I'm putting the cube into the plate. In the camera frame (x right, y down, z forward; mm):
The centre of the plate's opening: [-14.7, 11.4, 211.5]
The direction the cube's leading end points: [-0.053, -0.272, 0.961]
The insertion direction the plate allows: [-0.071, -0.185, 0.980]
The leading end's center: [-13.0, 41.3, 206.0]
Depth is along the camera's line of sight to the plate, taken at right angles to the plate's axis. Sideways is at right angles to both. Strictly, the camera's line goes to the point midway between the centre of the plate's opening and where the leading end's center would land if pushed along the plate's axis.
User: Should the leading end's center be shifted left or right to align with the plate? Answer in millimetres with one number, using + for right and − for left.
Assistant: -0.8
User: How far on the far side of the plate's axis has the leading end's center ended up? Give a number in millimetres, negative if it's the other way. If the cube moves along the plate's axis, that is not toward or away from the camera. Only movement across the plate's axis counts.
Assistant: 28.3
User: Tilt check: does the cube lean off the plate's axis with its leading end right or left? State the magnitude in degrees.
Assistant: 1.1 degrees right
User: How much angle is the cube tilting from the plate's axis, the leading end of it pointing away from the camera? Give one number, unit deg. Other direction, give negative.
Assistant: -5.1
